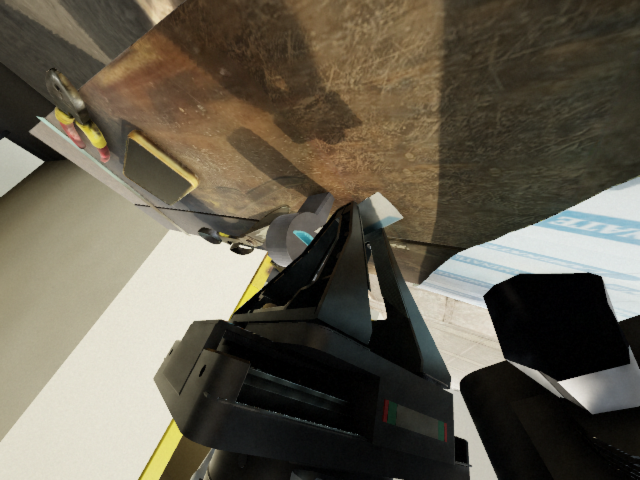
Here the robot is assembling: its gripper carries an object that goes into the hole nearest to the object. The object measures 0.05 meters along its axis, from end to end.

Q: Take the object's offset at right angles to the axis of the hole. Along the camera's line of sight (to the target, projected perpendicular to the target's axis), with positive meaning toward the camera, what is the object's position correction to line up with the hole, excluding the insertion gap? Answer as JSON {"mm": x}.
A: {"mm": -9.1}

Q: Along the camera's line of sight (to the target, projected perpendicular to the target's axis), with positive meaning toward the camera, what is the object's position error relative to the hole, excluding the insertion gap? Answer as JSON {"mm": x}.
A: {"mm": 9.1}

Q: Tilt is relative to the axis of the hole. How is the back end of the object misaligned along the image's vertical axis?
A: Tilted up

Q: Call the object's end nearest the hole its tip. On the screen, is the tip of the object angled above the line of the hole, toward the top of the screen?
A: No

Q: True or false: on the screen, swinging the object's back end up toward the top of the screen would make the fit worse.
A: True
